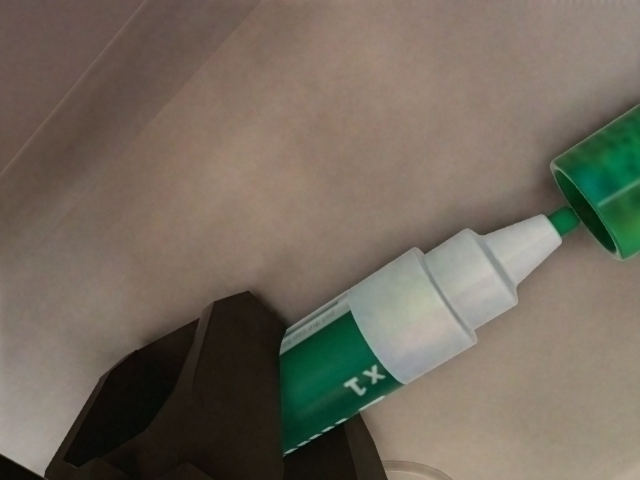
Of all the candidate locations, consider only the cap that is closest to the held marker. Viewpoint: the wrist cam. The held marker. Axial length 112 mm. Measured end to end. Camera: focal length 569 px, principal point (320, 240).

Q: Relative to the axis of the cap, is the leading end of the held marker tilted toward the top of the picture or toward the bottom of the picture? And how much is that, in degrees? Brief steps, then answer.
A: Leading end at (574, 214)
50 mm back along its center line: (302, 382)
If it were straight, that would be at (301, 379)
The difference has a component of 2.7 px toward the bottom of the picture
At about 6.11 px/mm, that's 2.7 / 6.11 = 0.4 mm
Its tail end leans asin(0.4 / 50) = 0° that way
Final answer: 0°
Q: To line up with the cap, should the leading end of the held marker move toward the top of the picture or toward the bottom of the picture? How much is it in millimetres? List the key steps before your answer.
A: Leading end at (574, 214), cap at (584, 211)
Gap along the axis ≈ 1.0 mm
Pushed straight in, it lands at (580, 210)
Its miss has a component of 2.3 px toward the top of the picture
Scale that way ≈ 7.11 px/mm
Offset = 2.3 / 7.11 = 0.3 mm
Final answer: 0.3 mm down
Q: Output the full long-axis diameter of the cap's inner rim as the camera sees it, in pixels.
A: 101
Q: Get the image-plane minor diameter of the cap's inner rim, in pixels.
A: 15
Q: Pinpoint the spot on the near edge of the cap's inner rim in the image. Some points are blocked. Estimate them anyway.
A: (591, 207)
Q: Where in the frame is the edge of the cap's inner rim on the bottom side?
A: (614, 253)
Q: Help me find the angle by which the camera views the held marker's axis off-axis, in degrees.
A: 82
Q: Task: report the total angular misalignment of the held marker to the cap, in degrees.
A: 1
